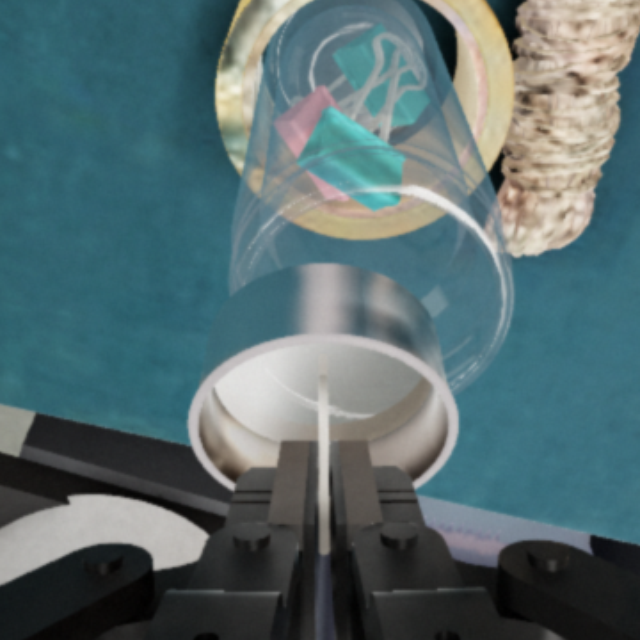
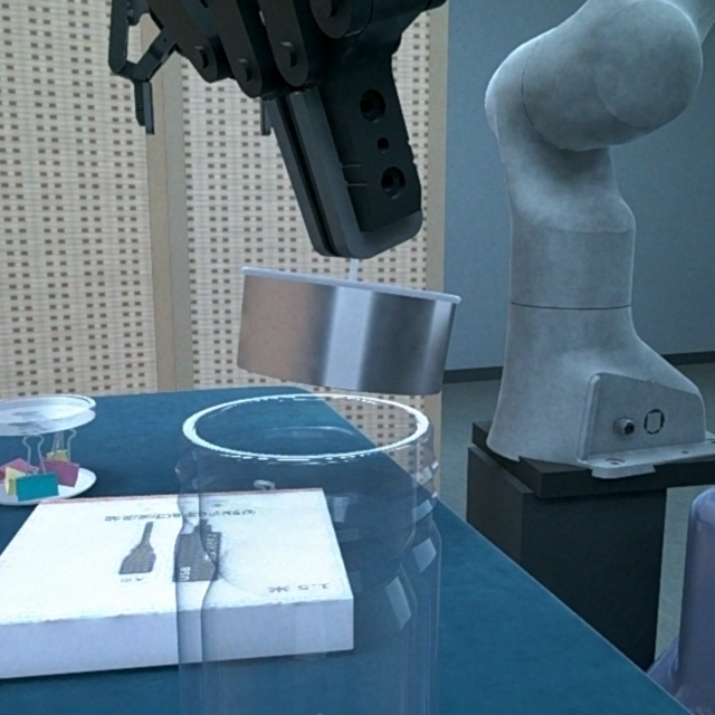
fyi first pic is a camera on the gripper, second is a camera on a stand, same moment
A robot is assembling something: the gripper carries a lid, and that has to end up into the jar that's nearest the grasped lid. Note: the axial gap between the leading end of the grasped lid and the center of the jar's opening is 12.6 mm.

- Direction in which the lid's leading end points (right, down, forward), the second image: [-0.13, 0.99, 0.08]
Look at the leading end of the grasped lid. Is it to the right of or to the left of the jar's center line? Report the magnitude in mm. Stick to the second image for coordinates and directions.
Right, 8 mm
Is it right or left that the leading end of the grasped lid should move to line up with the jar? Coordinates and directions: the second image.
Left
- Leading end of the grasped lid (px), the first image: x=322, y=354
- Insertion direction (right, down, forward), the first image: [0.00, -0.57, 0.82]
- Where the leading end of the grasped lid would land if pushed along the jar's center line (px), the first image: x=323, y=321
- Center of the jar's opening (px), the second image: x=307, y=421
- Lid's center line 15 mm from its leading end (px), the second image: x=347, y=313
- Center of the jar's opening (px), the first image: x=372, y=311
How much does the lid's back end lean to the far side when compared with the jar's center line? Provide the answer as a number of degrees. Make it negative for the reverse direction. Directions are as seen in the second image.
6
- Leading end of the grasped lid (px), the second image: x=338, y=377
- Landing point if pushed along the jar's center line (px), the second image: x=339, y=429
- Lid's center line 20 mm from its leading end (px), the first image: x=323, y=427
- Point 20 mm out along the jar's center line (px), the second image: x=306, y=340
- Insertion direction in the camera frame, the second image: [0.00, 0.98, 0.18]
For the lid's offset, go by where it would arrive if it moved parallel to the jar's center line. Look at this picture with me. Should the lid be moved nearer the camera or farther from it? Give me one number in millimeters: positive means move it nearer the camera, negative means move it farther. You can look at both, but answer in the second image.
-8 mm
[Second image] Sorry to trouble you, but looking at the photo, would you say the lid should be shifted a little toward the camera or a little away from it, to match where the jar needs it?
away
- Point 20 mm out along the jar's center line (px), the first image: x=376, y=365
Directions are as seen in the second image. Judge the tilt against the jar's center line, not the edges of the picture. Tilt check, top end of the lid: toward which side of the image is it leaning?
Right
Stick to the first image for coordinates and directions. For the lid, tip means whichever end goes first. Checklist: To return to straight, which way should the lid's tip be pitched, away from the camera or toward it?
The tip should be pitched 10° away from the camera.
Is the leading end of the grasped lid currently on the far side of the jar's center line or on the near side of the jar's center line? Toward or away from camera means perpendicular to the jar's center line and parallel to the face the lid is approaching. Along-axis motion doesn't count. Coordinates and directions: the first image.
Far side
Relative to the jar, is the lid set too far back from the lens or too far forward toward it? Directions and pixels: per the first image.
Too far back from the lens, 2 mm.
